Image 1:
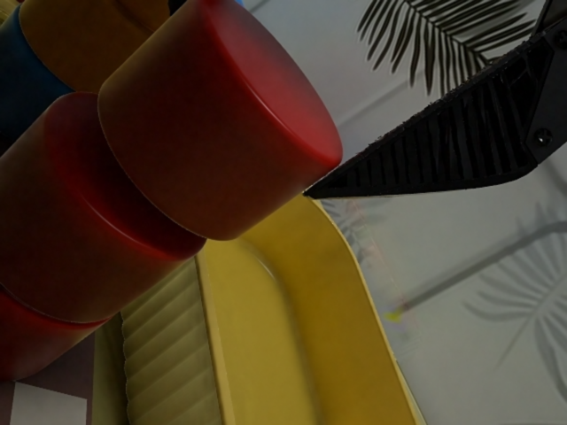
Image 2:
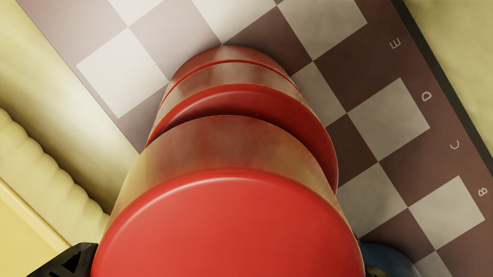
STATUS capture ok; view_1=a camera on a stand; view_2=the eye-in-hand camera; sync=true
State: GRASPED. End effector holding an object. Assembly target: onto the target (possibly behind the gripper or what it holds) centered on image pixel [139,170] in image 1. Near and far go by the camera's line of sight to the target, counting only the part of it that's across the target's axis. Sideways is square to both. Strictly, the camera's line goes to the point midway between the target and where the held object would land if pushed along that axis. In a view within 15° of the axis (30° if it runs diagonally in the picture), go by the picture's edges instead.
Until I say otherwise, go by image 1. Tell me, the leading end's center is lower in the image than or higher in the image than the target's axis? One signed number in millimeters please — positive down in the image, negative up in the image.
4
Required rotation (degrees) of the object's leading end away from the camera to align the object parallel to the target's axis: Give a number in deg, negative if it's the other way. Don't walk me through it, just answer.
1
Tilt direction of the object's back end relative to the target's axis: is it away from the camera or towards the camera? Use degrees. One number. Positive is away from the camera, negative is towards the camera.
1
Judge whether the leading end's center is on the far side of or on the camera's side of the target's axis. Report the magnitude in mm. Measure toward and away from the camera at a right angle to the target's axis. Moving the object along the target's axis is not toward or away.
far side, 5 mm
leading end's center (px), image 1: (177, 159)
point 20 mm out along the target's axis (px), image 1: (190, 125)
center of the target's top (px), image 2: (240, 183)
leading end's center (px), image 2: (226, 213)
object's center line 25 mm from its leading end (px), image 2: (228, 266)
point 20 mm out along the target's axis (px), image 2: (244, 216)
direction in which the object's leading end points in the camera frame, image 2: [-0.05, -0.33, 0.94]
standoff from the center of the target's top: 8 mm
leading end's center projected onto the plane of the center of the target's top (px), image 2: (225, 200)
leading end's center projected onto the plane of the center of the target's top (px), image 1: (156, 176)
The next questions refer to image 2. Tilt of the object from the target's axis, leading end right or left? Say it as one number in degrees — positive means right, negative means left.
1
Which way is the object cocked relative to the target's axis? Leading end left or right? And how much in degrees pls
right, 1 deg
